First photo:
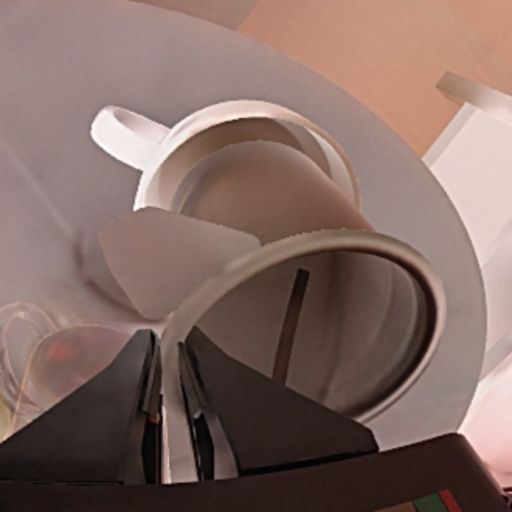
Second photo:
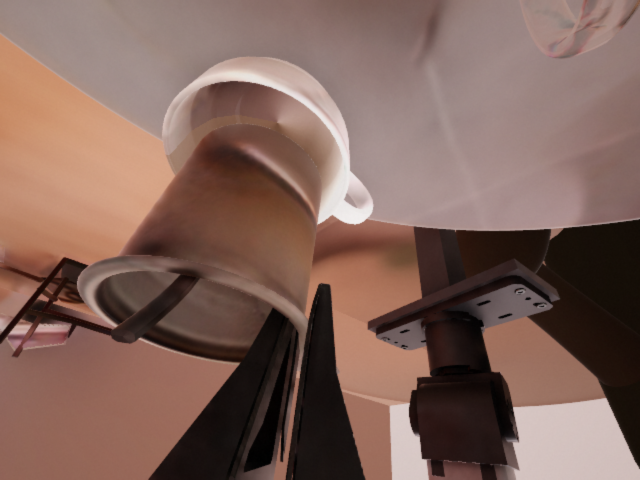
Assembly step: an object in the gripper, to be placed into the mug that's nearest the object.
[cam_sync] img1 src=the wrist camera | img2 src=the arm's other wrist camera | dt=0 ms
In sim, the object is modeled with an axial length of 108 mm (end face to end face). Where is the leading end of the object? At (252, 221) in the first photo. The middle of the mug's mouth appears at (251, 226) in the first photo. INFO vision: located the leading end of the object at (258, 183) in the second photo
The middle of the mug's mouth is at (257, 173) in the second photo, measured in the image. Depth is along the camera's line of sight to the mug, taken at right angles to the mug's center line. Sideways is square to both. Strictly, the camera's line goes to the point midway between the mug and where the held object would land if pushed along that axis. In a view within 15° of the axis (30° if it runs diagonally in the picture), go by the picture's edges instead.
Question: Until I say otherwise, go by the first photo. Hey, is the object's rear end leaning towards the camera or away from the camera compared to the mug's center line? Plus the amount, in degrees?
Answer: 1° away
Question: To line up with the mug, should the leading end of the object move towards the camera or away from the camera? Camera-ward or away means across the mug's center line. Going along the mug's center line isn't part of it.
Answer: away
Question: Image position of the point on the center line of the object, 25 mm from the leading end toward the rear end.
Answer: (265, 252)
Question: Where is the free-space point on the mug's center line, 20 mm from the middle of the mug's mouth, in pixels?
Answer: (261, 250)
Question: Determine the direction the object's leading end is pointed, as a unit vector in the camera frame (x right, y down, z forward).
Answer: [-0.08, -0.39, 0.92]
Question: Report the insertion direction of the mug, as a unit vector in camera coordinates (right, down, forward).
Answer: [-0.08, -0.38, 0.92]
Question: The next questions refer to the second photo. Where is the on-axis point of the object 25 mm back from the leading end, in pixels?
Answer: (246, 215)
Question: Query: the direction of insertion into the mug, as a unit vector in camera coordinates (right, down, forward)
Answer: [0.11, -0.77, 0.63]
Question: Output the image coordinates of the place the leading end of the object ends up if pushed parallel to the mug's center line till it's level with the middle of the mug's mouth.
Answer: (260, 179)
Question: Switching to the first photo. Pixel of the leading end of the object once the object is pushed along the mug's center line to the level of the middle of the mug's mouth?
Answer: (250, 217)
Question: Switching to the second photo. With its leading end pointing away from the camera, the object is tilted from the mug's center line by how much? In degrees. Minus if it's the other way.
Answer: 0
